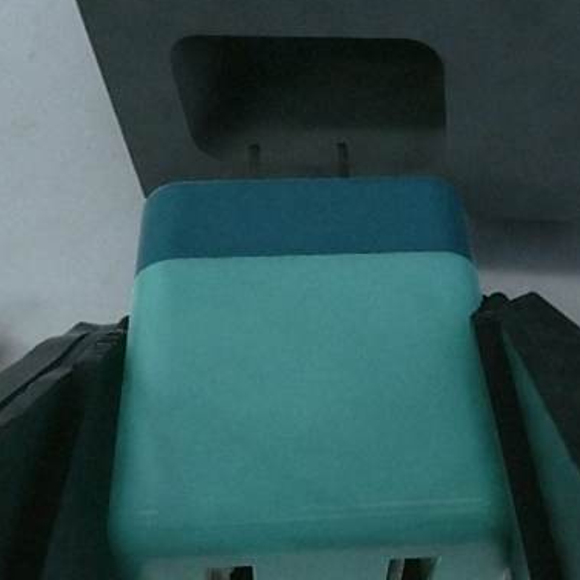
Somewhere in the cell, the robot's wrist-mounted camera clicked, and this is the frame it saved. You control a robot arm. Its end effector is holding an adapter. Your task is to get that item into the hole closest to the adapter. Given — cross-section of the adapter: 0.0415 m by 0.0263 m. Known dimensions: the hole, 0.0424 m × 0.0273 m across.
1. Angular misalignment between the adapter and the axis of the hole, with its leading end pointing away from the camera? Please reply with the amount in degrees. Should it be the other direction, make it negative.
3
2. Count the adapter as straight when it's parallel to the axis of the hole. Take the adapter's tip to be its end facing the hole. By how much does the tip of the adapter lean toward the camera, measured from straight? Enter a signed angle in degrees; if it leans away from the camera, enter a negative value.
-3°
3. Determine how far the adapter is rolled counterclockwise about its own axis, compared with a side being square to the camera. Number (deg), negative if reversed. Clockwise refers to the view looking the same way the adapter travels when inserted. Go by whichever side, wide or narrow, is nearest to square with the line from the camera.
-2
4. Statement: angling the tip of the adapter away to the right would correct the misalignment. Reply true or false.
true
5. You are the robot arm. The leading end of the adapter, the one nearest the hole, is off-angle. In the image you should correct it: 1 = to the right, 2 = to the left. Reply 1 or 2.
1
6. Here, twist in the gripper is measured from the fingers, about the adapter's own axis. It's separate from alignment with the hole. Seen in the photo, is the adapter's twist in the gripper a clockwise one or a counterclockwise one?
It's a clockwise twist.
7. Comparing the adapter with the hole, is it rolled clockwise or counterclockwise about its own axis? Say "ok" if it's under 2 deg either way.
Clockwise
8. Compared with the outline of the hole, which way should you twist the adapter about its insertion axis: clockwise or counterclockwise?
Twist it counterclockwise.
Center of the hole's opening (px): (309, 104)
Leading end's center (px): (298, 151)
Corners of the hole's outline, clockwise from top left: (161, 34), (442, 39), (448, 171), (197, 160)
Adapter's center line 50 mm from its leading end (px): (313, 477)
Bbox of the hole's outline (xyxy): [161, 34, 448, 171]
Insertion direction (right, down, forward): [0.16, -0.66, 0.73]
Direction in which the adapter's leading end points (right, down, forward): [-0.06, -0.67, 0.74]
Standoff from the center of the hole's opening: 10.3 mm
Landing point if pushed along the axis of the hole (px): (310, 104)
